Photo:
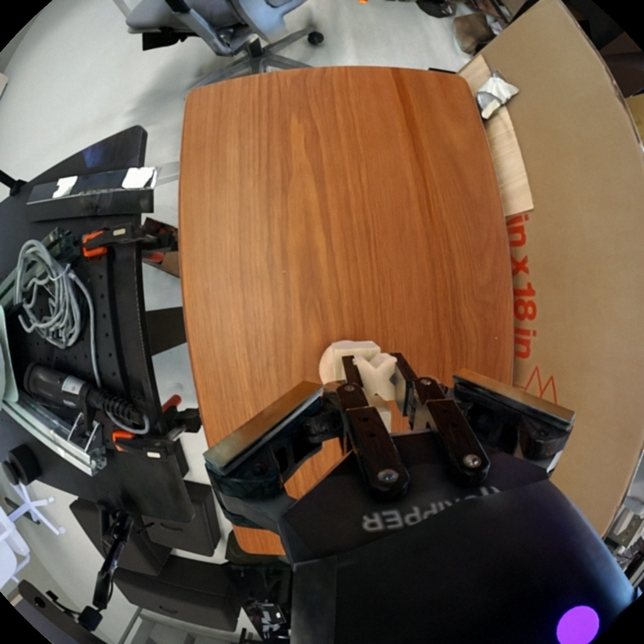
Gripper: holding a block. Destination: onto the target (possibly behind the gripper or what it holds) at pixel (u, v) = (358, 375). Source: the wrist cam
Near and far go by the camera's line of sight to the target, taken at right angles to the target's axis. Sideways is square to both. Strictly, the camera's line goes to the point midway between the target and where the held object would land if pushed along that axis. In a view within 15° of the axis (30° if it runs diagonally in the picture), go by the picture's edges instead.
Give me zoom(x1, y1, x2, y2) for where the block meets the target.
zoom(320, 330, 430, 440)
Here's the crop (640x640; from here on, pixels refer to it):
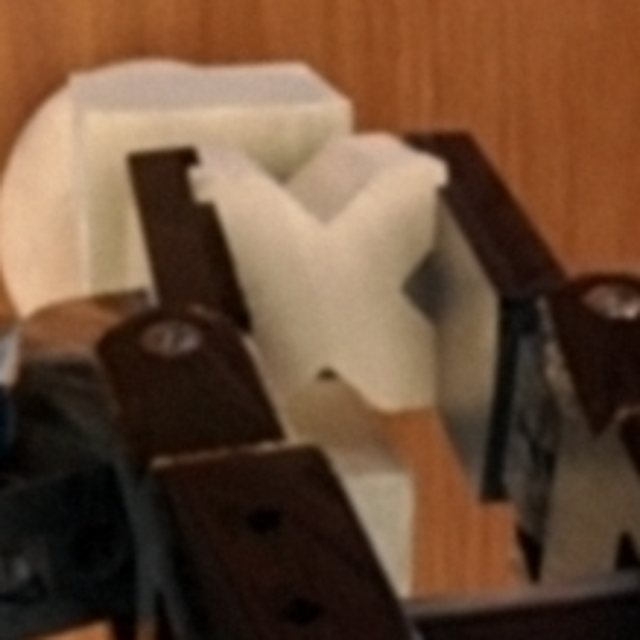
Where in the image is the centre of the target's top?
[222, 262]
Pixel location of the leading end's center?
[282, 250]
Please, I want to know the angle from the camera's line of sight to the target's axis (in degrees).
17
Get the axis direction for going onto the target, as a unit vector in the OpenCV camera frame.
[0.01, -0.09, 1.00]
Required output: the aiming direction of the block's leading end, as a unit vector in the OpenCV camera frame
[-0.01, 0.00, 1.00]
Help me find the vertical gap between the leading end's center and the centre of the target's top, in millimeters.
2.4
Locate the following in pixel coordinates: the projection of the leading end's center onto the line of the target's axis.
[224, 268]
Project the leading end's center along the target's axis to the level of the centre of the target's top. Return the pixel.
[279, 244]
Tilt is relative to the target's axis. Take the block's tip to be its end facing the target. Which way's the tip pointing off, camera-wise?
Away from the camera.
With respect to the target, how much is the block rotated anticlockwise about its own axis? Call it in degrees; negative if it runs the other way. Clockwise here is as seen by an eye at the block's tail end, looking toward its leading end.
0
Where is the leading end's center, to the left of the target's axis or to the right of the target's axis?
Right
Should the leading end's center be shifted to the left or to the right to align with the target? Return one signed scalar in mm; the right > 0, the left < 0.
-6.5
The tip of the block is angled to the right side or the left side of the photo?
It is angled to the left side.
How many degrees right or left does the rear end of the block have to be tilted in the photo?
3° left.
